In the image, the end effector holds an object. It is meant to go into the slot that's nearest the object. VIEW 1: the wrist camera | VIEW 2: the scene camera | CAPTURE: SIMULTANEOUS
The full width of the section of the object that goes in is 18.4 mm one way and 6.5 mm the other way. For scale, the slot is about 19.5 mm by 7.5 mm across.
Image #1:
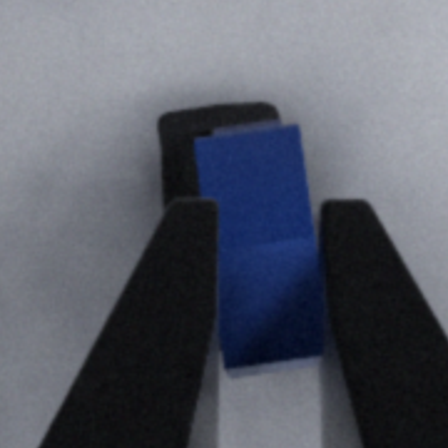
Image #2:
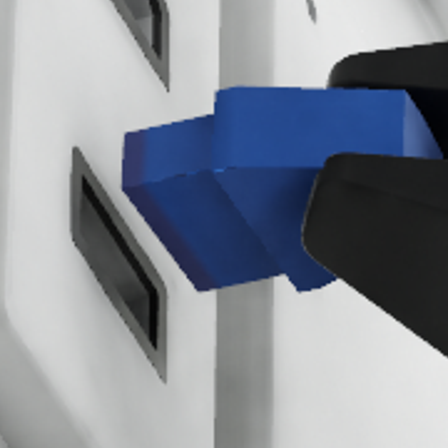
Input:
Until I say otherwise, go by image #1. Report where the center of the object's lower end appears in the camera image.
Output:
(261, 219)
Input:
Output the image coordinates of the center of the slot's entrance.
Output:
(227, 227)
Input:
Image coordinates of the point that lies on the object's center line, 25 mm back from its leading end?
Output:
(268, 297)
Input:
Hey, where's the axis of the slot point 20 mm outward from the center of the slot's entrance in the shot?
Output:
(240, 291)
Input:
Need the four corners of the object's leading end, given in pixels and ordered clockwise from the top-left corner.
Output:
(213, 128), (281, 118), (309, 309), (242, 319)
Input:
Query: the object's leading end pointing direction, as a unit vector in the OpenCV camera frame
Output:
[0.00, -0.04, 1.00]
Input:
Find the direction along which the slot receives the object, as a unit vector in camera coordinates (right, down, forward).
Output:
[-0.06, -0.06, 1.00]
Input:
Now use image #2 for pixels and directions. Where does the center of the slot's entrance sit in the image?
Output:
(119, 263)
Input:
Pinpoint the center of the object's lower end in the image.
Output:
(161, 213)
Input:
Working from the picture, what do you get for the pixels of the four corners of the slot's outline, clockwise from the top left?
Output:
(80, 170), (158, 293), (157, 354), (78, 233)
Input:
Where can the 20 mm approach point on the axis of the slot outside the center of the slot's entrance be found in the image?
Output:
(317, 215)
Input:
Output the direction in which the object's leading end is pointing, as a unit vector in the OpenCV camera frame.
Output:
[-0.93, 0.19, 0.30]
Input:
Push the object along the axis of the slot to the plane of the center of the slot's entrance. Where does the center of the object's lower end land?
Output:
(112, 225)
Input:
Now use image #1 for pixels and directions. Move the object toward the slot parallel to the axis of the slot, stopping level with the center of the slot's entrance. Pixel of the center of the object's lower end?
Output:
(257, 205)
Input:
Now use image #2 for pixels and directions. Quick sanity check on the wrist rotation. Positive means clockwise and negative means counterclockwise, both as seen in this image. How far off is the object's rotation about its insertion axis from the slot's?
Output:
-4°
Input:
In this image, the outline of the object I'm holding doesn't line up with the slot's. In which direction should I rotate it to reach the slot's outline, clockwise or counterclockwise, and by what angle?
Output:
Clockwise, 4°.
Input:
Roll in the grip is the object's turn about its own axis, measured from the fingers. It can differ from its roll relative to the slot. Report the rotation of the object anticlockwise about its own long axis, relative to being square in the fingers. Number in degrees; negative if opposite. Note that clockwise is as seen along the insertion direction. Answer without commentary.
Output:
9
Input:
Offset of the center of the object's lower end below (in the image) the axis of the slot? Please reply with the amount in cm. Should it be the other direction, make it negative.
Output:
-0.36
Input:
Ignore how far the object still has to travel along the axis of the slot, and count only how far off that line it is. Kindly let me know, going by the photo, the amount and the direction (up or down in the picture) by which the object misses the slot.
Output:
Up, 3.6 mm
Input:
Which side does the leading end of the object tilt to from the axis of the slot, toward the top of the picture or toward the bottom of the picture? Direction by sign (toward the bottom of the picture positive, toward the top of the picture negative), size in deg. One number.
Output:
-1
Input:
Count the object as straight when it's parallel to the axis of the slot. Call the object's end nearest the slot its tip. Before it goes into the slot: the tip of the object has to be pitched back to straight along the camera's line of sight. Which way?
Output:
Toward the lens
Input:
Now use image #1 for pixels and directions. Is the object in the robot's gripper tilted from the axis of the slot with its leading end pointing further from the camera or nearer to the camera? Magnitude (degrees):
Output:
Further, 2°
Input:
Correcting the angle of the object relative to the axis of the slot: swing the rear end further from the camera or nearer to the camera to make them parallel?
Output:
Further
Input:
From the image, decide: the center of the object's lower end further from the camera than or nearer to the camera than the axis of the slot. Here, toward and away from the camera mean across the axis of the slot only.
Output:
Nearer
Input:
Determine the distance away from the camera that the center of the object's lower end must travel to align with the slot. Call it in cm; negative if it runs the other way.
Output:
0.14
